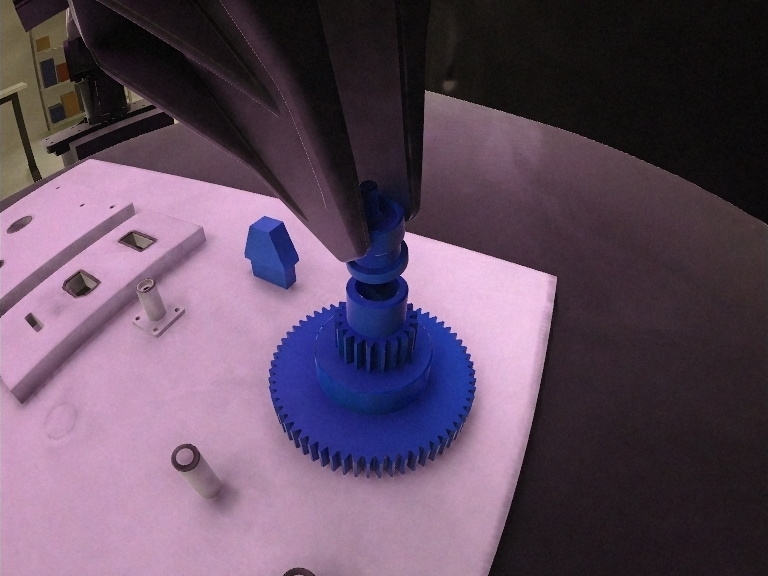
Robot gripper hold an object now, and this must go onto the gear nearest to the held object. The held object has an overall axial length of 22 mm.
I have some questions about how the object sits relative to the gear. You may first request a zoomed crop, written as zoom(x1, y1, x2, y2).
zoom(280, 110, 490, 320)
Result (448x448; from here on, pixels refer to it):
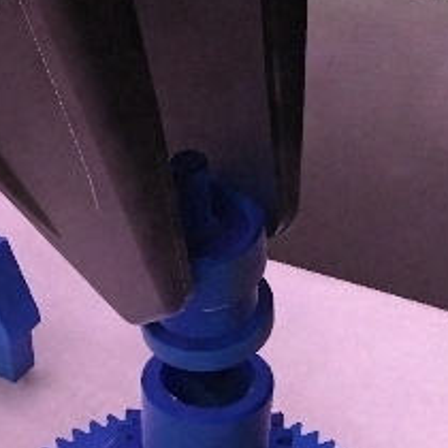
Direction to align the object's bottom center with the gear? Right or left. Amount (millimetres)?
0 mm
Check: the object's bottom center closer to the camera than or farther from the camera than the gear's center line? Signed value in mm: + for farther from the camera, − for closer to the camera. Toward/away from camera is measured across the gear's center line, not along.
0
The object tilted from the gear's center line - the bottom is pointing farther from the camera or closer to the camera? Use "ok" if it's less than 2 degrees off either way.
Farther
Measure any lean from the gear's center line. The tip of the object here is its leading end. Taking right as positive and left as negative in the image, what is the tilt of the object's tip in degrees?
6.4°
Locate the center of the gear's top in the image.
(208, 375)
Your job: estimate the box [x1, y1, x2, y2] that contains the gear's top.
[140, 334, 274, 421]
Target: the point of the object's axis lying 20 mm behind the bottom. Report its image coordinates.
(189, 177)
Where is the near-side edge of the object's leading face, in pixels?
(207, 374)
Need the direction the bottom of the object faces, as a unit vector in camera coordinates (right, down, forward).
[0.07, 0.61, 0.79]
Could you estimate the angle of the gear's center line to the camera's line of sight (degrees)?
50.0 degrees
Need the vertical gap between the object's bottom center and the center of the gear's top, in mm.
7 mm
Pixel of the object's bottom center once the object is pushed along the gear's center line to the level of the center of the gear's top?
(205, 372)
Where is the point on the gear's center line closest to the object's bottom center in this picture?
(210, 323)
